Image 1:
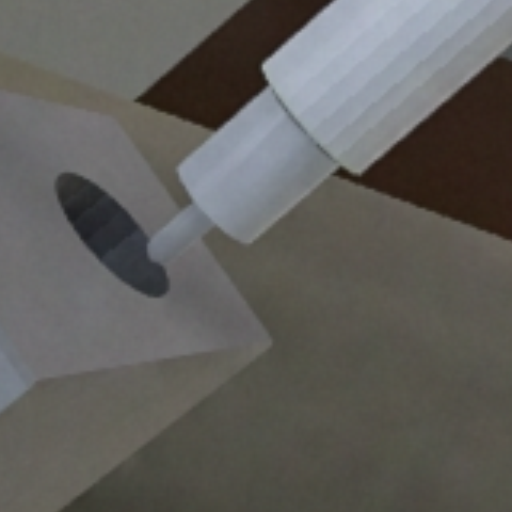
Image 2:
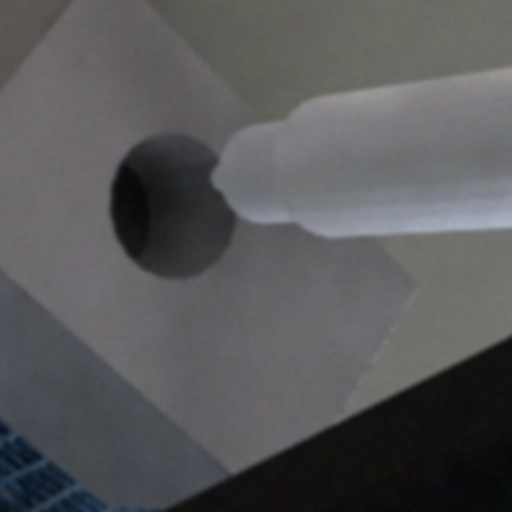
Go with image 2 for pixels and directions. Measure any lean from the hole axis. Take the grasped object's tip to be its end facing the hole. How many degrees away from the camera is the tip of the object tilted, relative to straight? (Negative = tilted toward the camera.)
2.4°
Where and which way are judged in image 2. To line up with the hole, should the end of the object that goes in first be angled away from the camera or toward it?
toward
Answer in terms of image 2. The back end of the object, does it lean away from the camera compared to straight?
No
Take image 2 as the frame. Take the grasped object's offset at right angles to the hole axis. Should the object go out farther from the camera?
No
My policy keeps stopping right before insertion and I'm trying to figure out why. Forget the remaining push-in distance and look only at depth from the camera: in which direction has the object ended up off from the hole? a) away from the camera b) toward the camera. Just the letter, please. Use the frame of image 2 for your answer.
a
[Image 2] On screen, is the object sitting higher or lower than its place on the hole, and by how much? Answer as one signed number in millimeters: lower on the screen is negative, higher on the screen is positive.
+1.9 mm
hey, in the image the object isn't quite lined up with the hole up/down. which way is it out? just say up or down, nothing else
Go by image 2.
up
